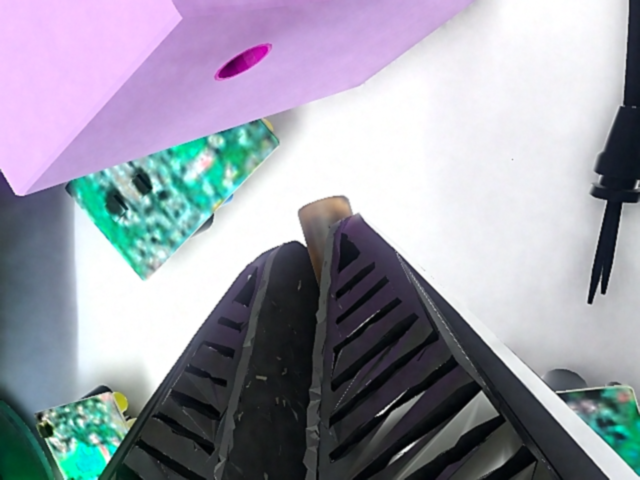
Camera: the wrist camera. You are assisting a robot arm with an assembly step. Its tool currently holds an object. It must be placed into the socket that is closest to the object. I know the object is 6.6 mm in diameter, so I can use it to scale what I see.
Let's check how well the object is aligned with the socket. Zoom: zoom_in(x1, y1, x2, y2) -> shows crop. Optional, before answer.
zoom_in(110, 10, 420, 320)
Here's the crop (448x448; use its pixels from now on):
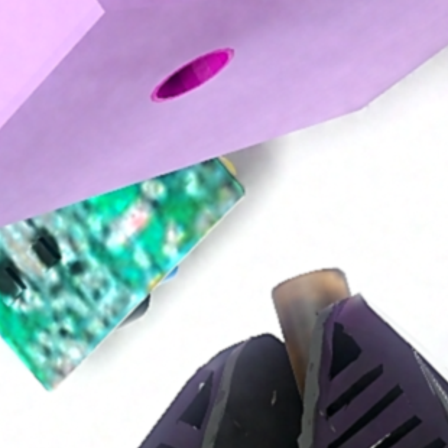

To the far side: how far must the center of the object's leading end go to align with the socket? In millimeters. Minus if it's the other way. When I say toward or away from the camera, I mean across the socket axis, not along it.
2

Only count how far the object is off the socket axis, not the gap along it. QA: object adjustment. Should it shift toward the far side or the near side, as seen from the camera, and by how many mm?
Far side, 2 mm

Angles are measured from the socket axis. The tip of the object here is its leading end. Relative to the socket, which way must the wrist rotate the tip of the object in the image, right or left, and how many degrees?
Left, 13 degrees

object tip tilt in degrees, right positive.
13

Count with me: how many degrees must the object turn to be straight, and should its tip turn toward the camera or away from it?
12 degrees, toward the camera.

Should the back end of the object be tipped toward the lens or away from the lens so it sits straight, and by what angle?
Away from the lens, 12°
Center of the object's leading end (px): (306, 280)
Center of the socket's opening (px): (192, 75)
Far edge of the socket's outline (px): (198, 85)
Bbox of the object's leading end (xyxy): [269, 266, 343, 294]
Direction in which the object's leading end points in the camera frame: [-0.28, -0.95, 0.16]
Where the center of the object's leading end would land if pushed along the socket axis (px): (185, 71)
